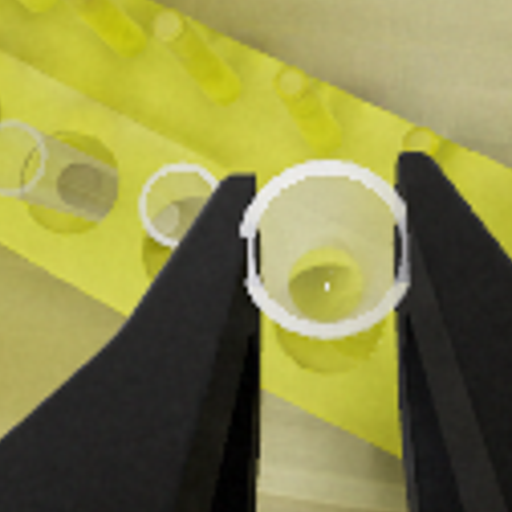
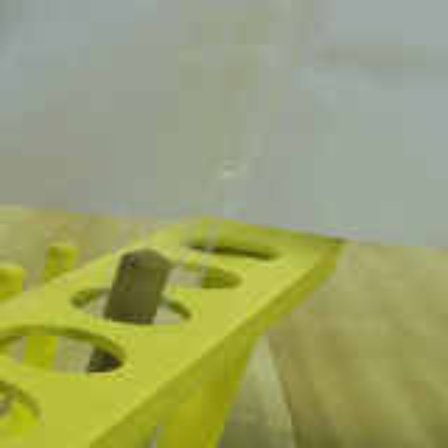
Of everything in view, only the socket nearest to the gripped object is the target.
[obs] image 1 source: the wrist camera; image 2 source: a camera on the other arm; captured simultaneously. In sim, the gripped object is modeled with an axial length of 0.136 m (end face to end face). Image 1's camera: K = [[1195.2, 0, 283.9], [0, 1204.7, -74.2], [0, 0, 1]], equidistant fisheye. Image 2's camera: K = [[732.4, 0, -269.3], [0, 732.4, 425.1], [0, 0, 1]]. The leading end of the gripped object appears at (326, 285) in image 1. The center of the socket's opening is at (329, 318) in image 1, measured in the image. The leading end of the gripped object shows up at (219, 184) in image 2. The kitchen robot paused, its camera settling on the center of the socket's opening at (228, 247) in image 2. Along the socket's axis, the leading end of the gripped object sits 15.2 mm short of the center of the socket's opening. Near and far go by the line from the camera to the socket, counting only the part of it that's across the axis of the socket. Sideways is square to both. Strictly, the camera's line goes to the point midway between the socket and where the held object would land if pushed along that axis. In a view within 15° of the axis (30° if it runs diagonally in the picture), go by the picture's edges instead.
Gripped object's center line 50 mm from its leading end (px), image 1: (326, 277)
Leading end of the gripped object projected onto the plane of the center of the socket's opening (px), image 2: (200, 244)
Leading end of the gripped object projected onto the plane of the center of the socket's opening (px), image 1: (333, 288)
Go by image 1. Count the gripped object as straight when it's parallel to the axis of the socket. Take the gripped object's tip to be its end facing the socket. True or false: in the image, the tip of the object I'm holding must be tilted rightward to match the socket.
True
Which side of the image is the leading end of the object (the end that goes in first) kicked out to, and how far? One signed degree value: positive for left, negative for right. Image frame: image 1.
6°
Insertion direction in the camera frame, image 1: [0.14, 0.34, 0.93]
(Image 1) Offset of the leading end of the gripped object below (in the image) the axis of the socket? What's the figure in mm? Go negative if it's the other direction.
-6
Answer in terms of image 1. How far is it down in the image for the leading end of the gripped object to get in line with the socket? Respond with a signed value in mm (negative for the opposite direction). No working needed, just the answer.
6
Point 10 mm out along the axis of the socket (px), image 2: (241, 208)
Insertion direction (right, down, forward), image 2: [0.00, 0.87, 0.49]
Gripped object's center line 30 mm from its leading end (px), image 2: (262, 52)
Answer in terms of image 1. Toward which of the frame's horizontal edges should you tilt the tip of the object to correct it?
Toward the bottom edge
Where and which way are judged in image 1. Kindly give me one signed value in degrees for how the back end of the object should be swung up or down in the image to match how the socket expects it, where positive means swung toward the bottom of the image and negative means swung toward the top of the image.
-2°
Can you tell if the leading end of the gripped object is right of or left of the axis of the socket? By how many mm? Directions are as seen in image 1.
Right, 1 mm
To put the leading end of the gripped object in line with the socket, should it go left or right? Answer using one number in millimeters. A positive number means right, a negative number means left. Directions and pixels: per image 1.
-1
